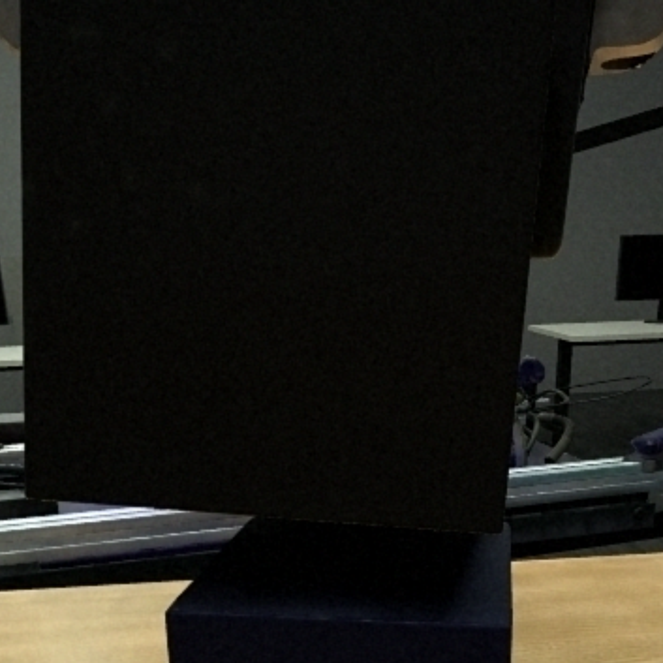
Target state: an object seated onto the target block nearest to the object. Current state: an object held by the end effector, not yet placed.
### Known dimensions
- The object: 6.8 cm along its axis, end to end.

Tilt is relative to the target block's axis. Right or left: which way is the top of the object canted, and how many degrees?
Right, 5 degrees
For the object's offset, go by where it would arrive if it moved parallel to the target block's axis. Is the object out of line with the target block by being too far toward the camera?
No
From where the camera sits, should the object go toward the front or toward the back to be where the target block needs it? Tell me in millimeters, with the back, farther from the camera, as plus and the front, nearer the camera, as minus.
-8.2 mm
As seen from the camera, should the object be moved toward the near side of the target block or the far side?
near
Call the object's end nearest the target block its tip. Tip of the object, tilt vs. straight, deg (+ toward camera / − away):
9°
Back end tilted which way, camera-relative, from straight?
Away from the camera.
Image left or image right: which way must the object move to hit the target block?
Image right
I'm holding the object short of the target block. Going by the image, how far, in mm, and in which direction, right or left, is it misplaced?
9.1 mm, left
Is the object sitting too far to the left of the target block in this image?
Yes
